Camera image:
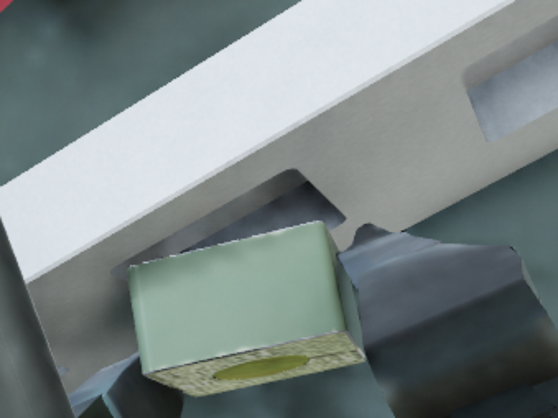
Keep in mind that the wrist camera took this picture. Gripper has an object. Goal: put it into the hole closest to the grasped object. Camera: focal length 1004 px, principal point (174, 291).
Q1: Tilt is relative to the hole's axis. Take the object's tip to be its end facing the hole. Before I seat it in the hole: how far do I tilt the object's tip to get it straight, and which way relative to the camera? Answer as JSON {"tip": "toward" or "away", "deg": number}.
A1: {"tip": "away", "deg": 3}
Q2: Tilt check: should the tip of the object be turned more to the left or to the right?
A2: left
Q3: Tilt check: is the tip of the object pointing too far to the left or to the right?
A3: right
